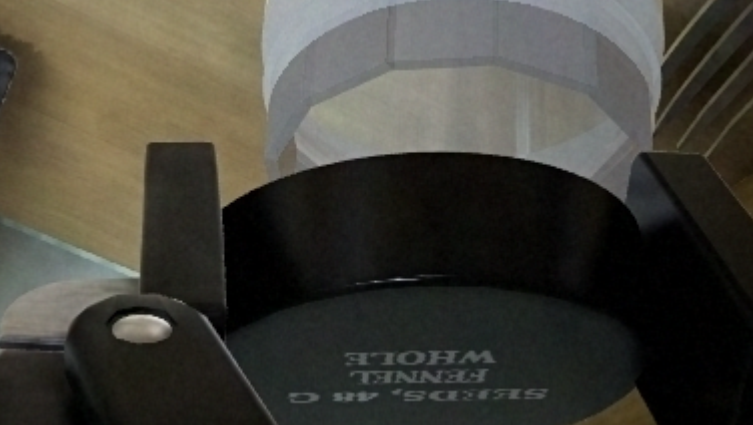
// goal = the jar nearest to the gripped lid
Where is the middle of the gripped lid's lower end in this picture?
(410, 261)
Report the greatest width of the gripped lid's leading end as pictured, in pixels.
452
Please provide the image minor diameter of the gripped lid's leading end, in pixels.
196
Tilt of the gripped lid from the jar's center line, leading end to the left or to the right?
left
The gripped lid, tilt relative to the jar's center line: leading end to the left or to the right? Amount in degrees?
5° left
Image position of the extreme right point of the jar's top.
(653, 186)
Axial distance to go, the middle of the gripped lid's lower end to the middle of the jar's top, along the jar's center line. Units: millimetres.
8.8 mm
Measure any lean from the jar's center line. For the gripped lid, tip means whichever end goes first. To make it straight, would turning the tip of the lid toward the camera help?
No
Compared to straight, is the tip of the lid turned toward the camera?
Yes
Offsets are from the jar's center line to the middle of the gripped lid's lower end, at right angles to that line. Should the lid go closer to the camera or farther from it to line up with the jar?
Closer
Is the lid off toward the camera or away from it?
away
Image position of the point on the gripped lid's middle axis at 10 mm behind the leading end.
(415, 348)
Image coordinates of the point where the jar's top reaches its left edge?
(266, 178)
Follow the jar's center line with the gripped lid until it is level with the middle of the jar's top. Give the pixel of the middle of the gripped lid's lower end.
(412, 194)
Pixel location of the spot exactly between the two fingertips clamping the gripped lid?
(408, 222)
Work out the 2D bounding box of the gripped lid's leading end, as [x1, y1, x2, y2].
[188, 150, 640, 347]
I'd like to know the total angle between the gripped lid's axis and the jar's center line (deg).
10
